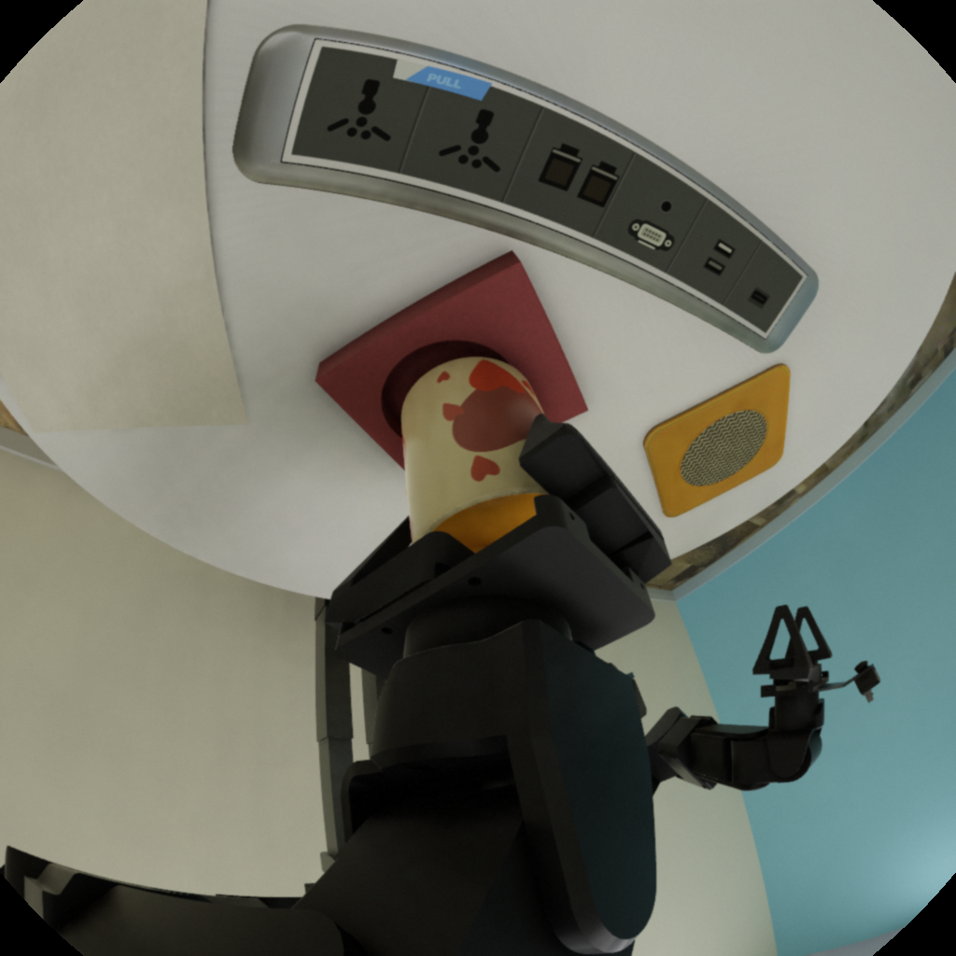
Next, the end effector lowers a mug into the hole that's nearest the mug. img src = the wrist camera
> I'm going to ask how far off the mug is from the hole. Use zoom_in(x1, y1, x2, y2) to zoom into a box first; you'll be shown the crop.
zoom_in(320, 190, 670, 540)
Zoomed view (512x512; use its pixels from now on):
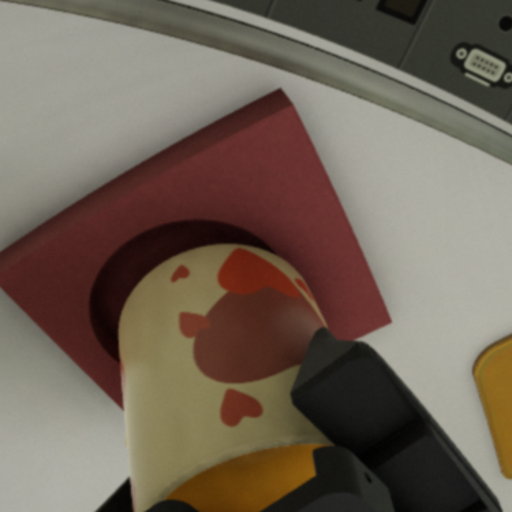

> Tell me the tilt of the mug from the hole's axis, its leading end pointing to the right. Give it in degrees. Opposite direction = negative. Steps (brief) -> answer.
Leading end at (216, 323)
50 mm back along its center line: (240, 413)
If it were straight, that would be at (236, 413)
The difference has a component of 4.1 px to the right
At about 2.84 px/mm, that's 4.1 / 2.84 = 1.4 mm
Its tail end leans asin(1.4 / 50) = 2° that way, so its leading end points to the left
So: -2

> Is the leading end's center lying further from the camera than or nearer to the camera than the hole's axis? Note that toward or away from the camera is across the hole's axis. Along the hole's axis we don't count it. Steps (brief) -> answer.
Leading end at (216, 323), hole at (190, 308)
Gap along the axis ≈ 1.9 mm
Pushed straight in, it lands at (215, 320)
Its miss has a component of 17.5 px further from the camera
Scale that way ≈ 1.92 px/mm
Offset = 17.5 / 1.92 = 9.1 mm
So: further

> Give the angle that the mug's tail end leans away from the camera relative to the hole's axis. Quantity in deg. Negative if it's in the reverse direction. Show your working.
If it were straight, the mug would be seen about 40° from end-on
It's seen about 41° from end-on
Its tail end leans 41 - 40 = 1° further from the camera, so its leading end points nearer to the camera
So: 1
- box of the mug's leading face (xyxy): [120, 242, 308, 391]
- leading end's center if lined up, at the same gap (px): (191, 311)
